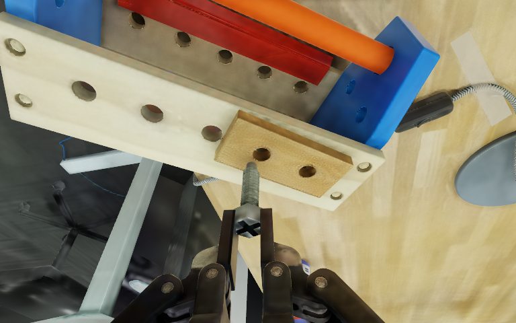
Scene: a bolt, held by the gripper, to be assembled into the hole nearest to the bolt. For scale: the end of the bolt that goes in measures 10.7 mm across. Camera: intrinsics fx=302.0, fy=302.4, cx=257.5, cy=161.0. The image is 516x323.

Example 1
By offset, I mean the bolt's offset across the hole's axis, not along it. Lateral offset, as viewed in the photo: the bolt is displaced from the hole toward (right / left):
Left
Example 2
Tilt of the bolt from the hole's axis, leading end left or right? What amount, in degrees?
0°
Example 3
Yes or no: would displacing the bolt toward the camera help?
Yes
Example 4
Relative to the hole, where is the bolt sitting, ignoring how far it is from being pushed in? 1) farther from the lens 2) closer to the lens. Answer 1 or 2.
1
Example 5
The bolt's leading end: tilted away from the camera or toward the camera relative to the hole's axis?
Away
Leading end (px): [251, 165]
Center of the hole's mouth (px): [261, 154]
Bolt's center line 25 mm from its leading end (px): [250, 193]
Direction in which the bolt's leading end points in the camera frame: [0.02, -0.67, 0.74]
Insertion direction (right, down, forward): [0.02, -0.71, 0.70]
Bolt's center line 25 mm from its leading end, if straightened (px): [250, 194]
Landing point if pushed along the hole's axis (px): [251, 160]
